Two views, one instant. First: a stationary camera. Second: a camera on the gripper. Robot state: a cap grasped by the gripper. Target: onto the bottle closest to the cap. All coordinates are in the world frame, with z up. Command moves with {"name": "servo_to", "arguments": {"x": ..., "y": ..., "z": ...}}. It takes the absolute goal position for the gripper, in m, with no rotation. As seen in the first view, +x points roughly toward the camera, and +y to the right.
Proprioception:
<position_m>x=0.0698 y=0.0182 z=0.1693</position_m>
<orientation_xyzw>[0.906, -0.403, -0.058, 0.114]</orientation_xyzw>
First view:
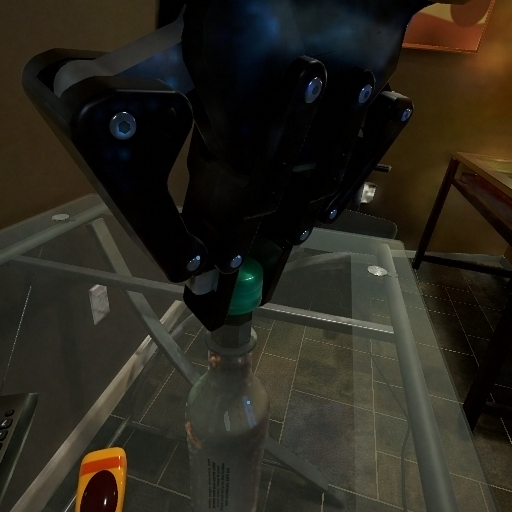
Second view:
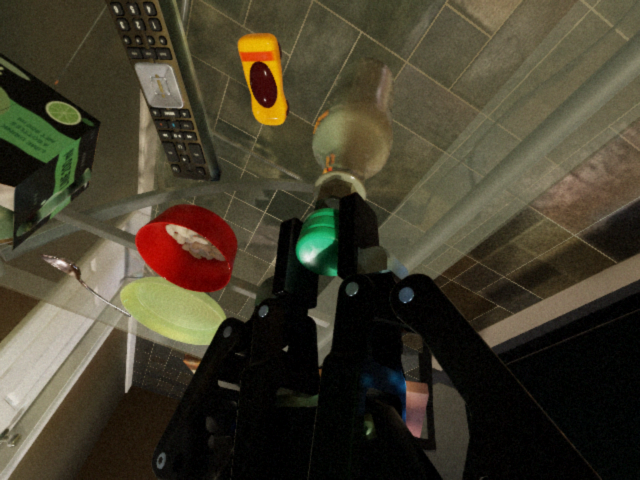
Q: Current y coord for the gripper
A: 0.0182 m
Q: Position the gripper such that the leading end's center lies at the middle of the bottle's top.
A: {"name": "servo_to", "arguments": {"x": 0.0681, "y": 0.0179, "z": 0.1596}}
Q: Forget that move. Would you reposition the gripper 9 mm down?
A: {"name": "servo_to", "arguments": {"x": 0.0698, "y": 0.0182, "z": 0.1603}}
